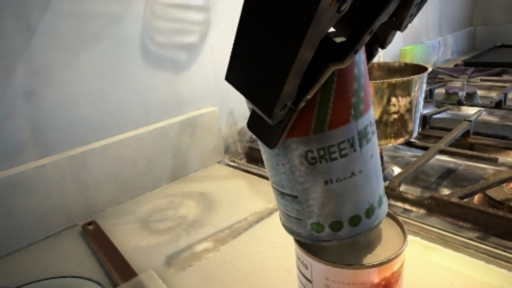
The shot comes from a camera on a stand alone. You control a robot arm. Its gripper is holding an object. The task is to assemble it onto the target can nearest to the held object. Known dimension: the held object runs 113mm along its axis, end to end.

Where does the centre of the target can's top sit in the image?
(347, 227)
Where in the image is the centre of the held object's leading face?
(331, 207)
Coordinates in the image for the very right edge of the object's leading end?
(387, 202)
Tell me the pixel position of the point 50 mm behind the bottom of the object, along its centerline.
(318, 145)
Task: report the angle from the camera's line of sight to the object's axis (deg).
53°
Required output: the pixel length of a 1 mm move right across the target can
1.5
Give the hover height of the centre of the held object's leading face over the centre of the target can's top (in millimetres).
8 mm
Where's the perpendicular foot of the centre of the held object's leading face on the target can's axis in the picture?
(347, 217)
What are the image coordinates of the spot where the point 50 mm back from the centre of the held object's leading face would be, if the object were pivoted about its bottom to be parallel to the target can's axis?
(329, 141)
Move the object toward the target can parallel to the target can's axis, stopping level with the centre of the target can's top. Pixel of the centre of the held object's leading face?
(332, 217)
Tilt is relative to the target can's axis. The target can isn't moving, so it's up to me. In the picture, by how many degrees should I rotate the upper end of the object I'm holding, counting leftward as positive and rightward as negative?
-8°
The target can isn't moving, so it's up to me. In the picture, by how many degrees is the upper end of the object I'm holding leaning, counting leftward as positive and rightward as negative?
8°
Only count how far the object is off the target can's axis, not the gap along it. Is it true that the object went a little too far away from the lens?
Yes
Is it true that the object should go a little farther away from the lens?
No
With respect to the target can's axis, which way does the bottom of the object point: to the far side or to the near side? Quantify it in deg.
Far side, 6°
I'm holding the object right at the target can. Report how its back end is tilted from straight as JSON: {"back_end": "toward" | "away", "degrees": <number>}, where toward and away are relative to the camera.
{"back_end": "toward", "degrees": 6}
